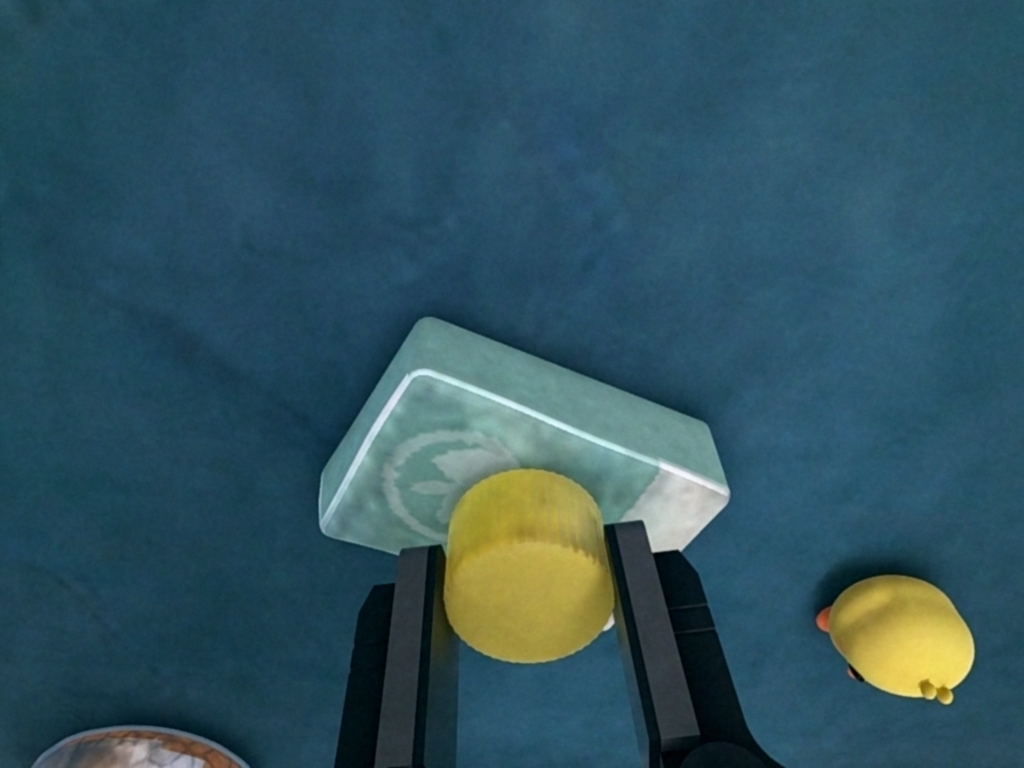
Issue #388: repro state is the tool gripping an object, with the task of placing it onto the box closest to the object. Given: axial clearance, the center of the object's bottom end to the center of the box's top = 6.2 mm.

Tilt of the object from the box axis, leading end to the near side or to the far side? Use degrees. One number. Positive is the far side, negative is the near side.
6

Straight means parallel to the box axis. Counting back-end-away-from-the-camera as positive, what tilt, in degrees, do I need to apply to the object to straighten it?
6 degrees

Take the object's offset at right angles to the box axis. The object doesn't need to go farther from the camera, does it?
Yes, it does.

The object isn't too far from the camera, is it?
No, it isn't.

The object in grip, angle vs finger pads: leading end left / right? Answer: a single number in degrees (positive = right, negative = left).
0

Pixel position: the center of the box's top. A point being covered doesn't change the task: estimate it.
(524, 522)

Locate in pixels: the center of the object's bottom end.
(526, 530)

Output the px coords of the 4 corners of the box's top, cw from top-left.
(412, 364), (736, 500), (606, 635), (316, 543)

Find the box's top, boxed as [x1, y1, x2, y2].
[316, 364, 736, 635]

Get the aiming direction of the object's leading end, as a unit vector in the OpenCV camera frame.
[-0.01, -0.47, 0.88]

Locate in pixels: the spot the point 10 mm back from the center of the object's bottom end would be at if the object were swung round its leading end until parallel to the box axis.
(529, 571)

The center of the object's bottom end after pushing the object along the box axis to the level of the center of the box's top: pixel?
(524, 508)
